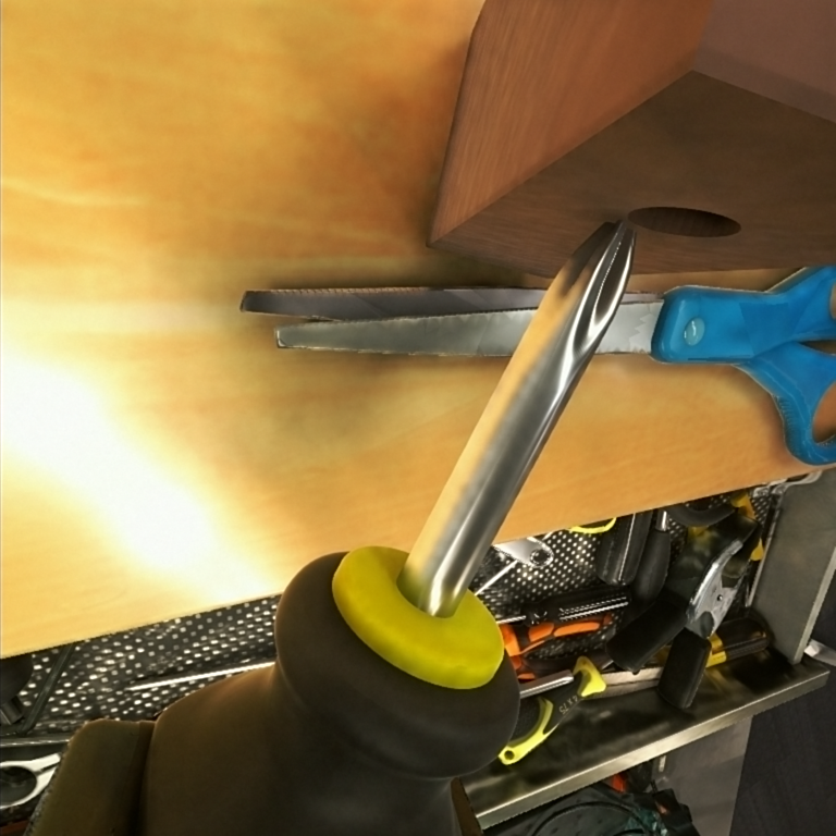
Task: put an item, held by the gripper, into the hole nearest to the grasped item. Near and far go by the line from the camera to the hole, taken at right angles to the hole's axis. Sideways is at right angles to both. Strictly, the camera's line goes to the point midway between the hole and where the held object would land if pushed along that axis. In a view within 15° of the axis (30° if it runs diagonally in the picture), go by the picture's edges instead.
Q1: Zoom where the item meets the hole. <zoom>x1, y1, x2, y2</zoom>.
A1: <zoom>366, 160, 836, 630</zoom>
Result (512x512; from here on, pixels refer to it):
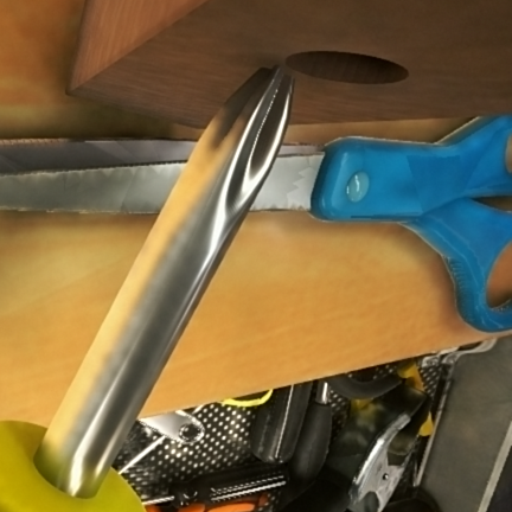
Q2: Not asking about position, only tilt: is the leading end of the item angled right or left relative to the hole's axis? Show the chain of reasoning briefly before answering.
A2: Leading end at (277, 73)
30 mm back along its center line: (99, 405)
If it were straight, that would be at (167, 410)
The difference has a component of 58.6 px left
At about 11.51 px/mm, that's 58.6 / 11.51 = 5.1 mm
Its back end leans asin(5.1 / 30) = 10° that way, so its leading end points right
Answer: Right
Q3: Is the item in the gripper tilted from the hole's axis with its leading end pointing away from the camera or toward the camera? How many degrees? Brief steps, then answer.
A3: If it were straight, the item would be seen about 78° from end-on
It's seen about 66° from end-on
Its back end leans 78 - 66 = 12° toward the camera, so its leading end points away from the camera
Answer: 12° away
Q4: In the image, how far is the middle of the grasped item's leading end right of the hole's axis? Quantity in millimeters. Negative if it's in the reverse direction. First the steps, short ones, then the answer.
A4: Leading end at (277, 73), hole at (343, 68)
Gap along the axis ≈ 0.5 mm
Pushed straight in, it lands at (279, 66)
Its miss has a component of 61.8 px left
Scale that way ≈ 14.58 px/mm
Offset = 61.8 / 14.58 = 4.2 mm
Answer: -4.2
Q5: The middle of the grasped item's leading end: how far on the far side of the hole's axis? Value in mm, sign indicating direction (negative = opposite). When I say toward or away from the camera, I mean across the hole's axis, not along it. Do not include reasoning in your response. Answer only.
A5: 2.0
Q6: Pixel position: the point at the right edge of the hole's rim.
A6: (407, 77)
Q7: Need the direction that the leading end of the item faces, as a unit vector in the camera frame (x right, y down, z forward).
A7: [0.45, -0.89, -0.10]
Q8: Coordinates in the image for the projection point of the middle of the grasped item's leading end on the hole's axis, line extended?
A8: (340, 76)
